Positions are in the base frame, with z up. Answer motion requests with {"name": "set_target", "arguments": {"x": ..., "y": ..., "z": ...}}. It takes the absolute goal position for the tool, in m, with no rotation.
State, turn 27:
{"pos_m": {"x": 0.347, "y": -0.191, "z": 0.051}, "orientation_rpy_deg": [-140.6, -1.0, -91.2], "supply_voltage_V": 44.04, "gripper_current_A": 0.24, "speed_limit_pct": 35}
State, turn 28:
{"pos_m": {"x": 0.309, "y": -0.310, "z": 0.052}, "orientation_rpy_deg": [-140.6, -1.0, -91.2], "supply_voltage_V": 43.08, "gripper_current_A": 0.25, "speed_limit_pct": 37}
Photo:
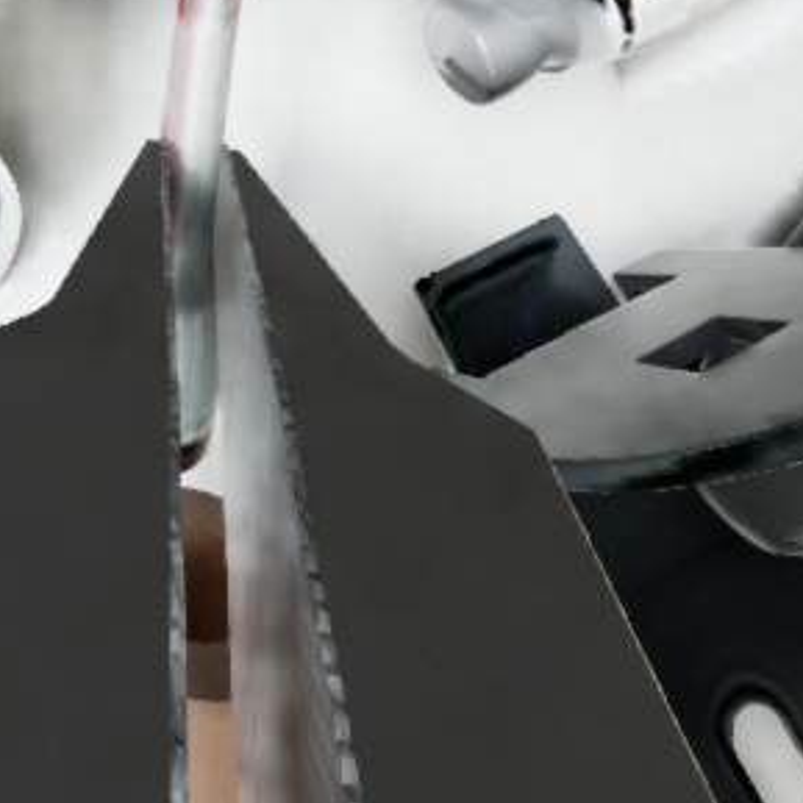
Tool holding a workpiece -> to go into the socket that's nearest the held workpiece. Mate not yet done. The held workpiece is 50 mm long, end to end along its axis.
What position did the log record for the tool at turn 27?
{"x": 0.347, "y": -0.191, "z": 0.051}

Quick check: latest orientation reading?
[-140.6, -1.0, -91.2]
